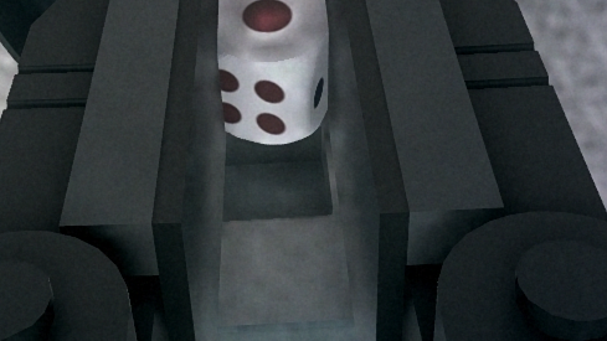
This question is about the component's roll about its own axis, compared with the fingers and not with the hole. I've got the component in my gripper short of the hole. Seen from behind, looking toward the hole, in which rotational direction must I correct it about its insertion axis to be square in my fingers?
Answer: Counter-clockwise
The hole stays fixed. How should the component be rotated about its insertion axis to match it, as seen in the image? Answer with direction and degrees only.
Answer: counterclockwise 23 degrees
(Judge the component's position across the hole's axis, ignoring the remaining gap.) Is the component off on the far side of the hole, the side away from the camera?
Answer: No
